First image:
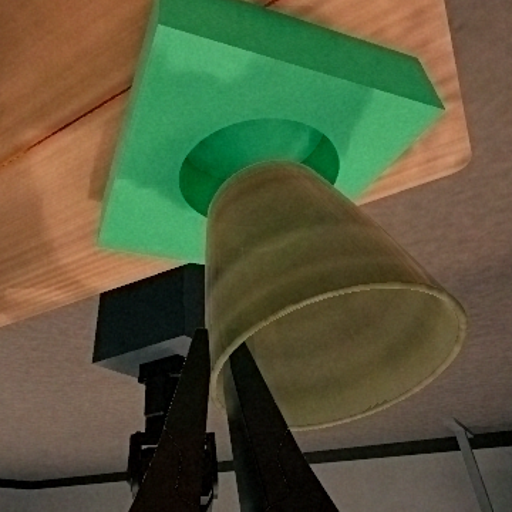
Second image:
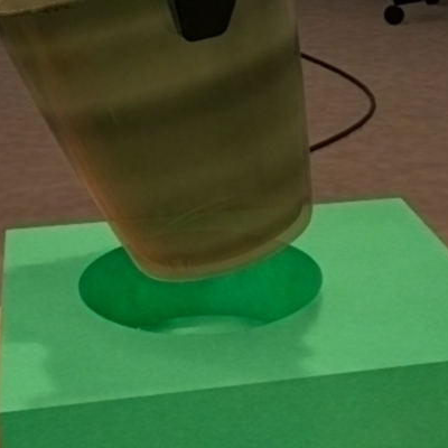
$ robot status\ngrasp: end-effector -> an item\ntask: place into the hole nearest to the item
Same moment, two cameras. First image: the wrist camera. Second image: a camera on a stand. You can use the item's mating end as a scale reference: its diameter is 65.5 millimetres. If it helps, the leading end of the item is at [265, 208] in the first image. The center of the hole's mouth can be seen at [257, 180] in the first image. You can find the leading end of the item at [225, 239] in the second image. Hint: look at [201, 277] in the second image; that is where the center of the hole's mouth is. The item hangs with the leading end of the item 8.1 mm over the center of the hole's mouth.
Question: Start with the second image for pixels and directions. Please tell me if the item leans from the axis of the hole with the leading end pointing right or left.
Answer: right
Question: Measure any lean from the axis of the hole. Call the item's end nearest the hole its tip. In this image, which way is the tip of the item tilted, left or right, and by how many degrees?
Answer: Right, 16 degrees
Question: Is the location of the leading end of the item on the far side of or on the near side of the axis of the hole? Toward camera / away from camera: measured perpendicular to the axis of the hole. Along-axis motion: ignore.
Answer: far side
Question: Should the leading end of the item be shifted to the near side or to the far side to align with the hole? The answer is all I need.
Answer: near side
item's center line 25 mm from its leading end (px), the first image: [281, 246]
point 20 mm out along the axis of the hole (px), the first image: [262, 216]
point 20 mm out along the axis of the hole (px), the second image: [198, 212]
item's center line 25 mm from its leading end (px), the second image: [199, 161]
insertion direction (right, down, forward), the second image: [0.00, 0.91, 0.42]
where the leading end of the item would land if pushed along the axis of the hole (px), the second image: [226, 264]
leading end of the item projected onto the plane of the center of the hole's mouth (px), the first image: [263, 194]
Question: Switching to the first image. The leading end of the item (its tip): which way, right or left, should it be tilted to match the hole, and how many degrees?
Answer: Right, 10°
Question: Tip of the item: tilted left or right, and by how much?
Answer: Left by 10°
